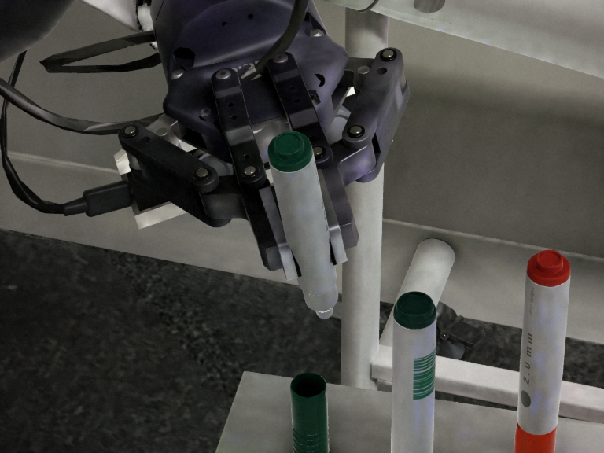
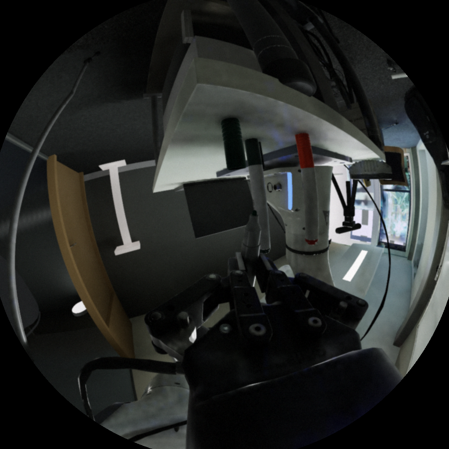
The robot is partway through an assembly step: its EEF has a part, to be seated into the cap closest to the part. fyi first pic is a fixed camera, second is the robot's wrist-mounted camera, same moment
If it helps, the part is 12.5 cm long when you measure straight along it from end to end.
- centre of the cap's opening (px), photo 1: [308, 385]
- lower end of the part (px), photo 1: [326, 317]
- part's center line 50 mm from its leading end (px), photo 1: [312, 252]
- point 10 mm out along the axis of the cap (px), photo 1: [308, 369]
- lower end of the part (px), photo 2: [254, 210]
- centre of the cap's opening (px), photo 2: [236, 168]
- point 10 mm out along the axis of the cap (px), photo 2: [238, 180]
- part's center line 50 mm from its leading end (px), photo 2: [249, 260]
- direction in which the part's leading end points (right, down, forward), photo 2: [0.02, -0.91, -0.41]
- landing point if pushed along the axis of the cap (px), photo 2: [248, 166]
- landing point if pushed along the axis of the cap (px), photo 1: [326, 375]

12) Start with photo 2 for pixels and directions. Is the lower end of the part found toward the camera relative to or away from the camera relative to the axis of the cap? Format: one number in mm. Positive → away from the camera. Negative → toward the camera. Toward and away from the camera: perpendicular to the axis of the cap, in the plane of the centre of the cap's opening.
-2.8

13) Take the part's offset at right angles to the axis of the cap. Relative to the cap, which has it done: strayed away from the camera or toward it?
toward

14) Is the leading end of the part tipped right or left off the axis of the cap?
right

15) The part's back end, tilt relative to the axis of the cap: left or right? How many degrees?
left, 11°

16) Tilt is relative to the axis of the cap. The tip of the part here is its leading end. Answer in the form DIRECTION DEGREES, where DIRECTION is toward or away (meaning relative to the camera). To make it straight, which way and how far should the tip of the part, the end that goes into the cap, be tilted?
away 11

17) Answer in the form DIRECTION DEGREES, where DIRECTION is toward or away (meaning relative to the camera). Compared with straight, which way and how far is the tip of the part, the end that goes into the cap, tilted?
toward 11

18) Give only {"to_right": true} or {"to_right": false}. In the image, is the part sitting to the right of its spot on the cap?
{"to_right": true}

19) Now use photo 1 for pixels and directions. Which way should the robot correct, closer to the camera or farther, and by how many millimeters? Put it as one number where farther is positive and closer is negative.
-6.0 mm

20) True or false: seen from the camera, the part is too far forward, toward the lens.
False

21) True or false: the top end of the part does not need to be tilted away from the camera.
False

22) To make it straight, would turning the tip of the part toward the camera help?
Yes
